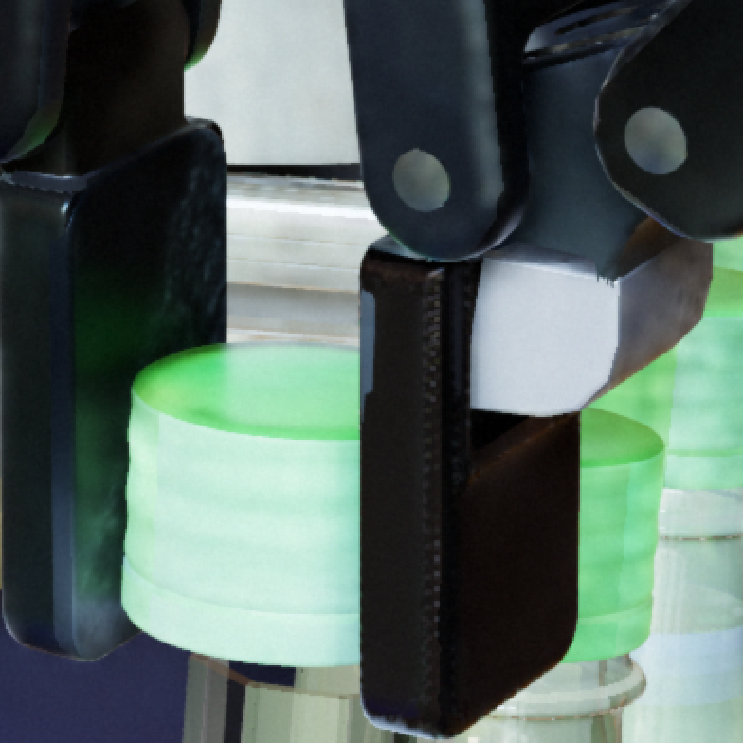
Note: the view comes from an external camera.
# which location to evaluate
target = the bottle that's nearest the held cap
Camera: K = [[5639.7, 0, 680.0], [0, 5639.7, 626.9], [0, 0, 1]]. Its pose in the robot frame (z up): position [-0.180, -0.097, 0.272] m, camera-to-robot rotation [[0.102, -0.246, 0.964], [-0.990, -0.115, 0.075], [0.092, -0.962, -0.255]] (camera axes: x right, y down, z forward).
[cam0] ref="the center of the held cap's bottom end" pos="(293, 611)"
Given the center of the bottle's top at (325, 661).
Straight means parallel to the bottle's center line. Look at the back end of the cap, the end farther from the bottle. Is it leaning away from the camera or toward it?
Toward it
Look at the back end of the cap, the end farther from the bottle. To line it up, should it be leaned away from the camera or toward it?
Away
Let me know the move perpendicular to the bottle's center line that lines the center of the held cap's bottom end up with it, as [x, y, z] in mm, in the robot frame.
[-0.9, -2.8, 0.0]
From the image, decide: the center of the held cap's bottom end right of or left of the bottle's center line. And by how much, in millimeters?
Left, 3 mm
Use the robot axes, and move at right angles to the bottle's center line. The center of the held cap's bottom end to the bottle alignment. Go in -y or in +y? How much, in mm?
-y, 3 mm
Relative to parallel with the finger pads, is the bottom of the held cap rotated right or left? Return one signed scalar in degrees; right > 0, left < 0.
0
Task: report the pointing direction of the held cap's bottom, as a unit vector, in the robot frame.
[0.07, -0.02, -1.00]
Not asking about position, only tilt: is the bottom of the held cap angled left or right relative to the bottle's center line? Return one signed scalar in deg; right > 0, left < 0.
2
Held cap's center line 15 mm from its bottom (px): (302, 420)
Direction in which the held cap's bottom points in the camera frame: [-0.06, 0.95, 0.32]
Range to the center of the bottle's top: 42.4 cm
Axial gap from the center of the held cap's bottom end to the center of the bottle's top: 3 mm
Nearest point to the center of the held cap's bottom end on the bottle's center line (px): (328, 618)
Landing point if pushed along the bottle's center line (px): (290, 653)
